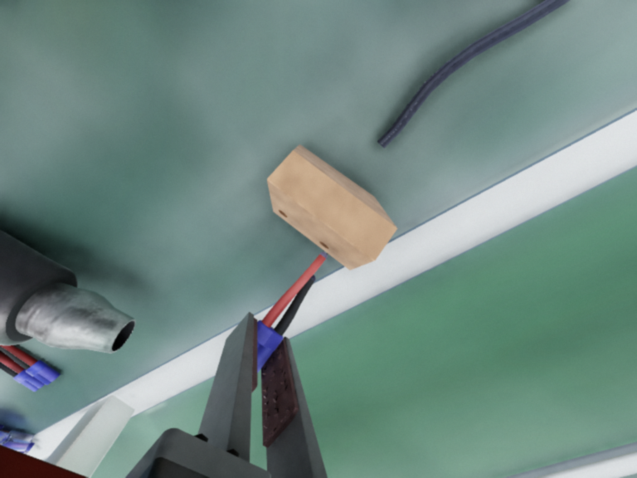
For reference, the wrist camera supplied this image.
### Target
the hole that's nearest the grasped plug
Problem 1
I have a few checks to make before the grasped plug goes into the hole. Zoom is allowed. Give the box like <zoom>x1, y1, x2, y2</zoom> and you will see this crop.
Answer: <zoom>260, 210, 360, 310</zoom>
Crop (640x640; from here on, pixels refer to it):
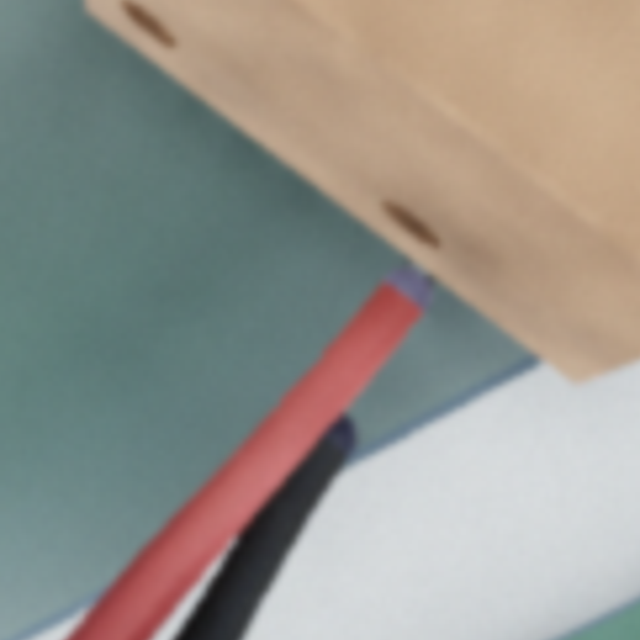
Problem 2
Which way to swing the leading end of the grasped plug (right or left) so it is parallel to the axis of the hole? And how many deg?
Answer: 1° right
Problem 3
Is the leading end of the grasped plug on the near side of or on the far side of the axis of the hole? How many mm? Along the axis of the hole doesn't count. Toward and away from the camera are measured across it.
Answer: Can't tell exactly from this view: somewhere between 9.0 mm to the near side and 1.0 mm to the far side. A closer look or another angle would help.
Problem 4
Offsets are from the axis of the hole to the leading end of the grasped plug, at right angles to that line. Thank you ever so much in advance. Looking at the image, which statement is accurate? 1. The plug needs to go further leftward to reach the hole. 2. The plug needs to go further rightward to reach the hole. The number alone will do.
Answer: 1
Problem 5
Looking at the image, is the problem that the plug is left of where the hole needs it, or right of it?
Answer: It's right of it.
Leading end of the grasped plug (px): [421, 273]
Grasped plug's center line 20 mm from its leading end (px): [295, 441]
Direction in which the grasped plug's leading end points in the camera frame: [0.59, -0.78, 0.21]
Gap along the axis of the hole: 4.0 mm
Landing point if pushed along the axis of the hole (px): [445, 241]
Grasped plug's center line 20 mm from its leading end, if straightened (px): [294, 440]
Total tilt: 1°
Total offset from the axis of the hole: 5.0 mm
